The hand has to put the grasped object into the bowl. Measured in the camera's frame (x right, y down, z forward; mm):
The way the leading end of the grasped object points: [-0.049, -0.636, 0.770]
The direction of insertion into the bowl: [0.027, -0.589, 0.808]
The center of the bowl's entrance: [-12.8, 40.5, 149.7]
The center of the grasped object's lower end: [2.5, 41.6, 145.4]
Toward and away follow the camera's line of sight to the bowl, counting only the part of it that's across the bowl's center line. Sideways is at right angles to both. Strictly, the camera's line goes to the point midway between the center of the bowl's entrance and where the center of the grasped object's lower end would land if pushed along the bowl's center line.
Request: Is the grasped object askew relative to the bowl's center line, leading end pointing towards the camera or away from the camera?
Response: towards

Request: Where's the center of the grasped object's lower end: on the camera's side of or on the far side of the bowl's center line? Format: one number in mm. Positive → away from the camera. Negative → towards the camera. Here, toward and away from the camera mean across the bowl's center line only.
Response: -2.7

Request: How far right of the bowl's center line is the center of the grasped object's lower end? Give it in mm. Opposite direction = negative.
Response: 15.3

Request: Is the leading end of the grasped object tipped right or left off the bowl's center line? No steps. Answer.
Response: left
